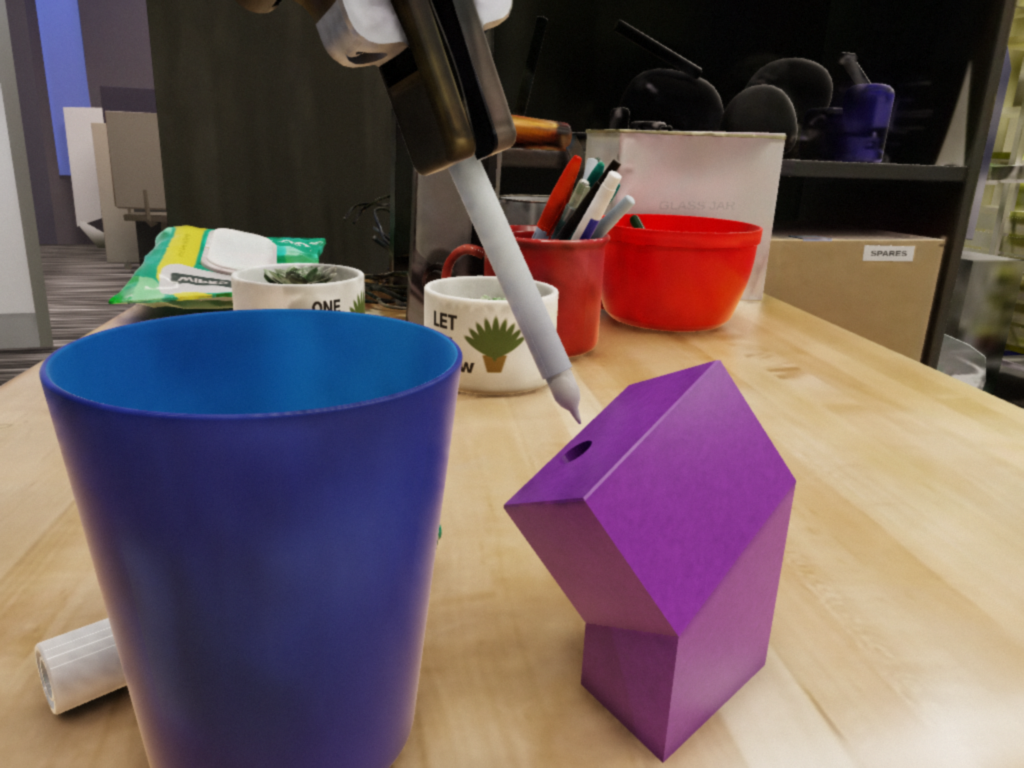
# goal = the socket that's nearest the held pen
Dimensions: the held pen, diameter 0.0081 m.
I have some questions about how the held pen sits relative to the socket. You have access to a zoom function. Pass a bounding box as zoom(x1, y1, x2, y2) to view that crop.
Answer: zoom(460, 270, 670, 480)
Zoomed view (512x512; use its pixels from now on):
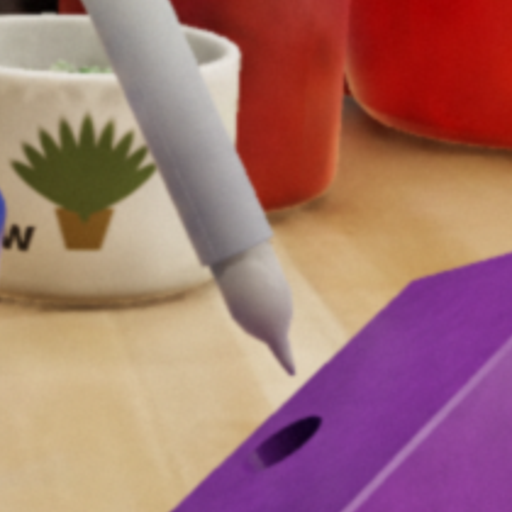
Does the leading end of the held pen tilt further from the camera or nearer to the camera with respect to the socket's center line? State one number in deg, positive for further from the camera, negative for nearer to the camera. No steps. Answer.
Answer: -6
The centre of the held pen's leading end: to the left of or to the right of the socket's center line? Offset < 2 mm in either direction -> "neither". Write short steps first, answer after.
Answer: Leading end at (292, 375), socket at (281, 444)
Gap along the axis ≈ 6.9 mm
Pushed straight in, it lands at (329, 428)
Its miss has a component of 48.0 px to the right
Scale that way ≈ 9.54 px/mm
Offset = 48.0 / 9.54 = 5.0 mm
=> Right
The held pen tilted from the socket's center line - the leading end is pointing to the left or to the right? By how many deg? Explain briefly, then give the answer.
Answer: Leading end at (292, 375)
30 mm back along its center line: (173, 108)
If it were straight, that would be at (129, 134)
The difference has a component of 51.7 px to the right
At about 9.91 px/mm, that's 51.7 / 9.91 = 5.2 mm
Its tail end leans asin(5.2 / 30) = 10° that way, so its leading end points to the left
=> Left, 10°
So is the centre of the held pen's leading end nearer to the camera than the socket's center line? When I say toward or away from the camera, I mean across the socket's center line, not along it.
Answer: Yes
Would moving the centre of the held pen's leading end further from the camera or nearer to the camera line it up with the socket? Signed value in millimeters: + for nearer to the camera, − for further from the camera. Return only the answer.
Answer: -4.9
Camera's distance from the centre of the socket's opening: 19.6 cm
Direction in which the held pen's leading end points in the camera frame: [0.41, 0.91, 0.06]
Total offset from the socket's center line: 7.0 mm
